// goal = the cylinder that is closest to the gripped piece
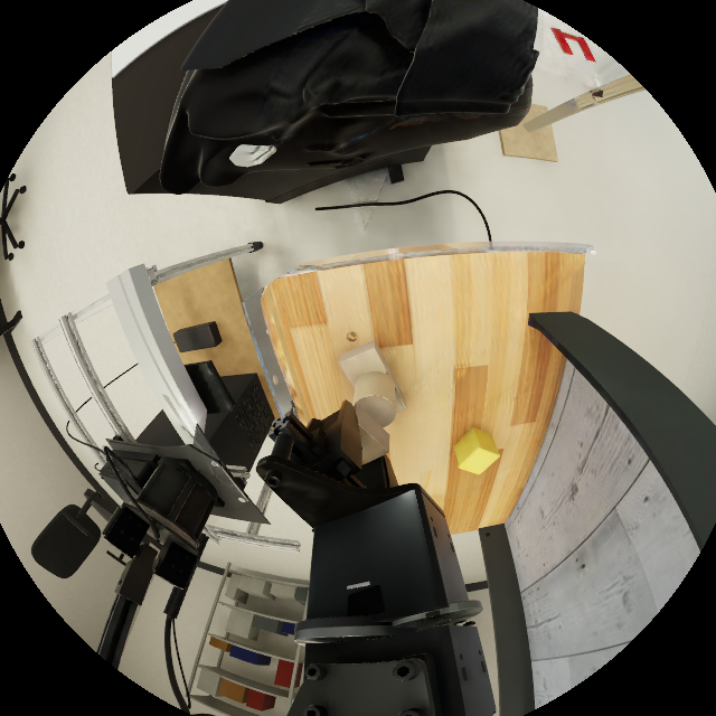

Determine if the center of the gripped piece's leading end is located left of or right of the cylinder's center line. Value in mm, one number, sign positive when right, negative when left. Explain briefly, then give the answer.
Leading end at [354, 430], cylinder at [373, 413]
Gap along the axis ≈ 21.6 mm
Pushed straight on, it lands at [357, 408]
Its miss has a component of 16.5 px left
Scale that way ≈ 1.52 px/mm
Offset = 16.5 / 1.52 = 10.9 mm
So: -10.9
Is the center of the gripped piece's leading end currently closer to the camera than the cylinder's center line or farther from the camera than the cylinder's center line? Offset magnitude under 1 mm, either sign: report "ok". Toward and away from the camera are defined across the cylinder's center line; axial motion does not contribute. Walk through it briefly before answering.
Leading end at [354, 430], cylinder at [373, 413]
Gap along the axis ≈ 21.6 mm
Pushed straight on, it lands at [357, 408]
Its miss has a component of 3.6 px closer to the camera
Scale that way ≈ 1.17 px/mm
Offset = 3.6 / 1.17 = 3.1 mm
So: Closer
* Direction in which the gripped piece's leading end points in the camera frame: [0.11, -0.47, 0.88]
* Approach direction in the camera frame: [0.08, -0.47, 0.88]
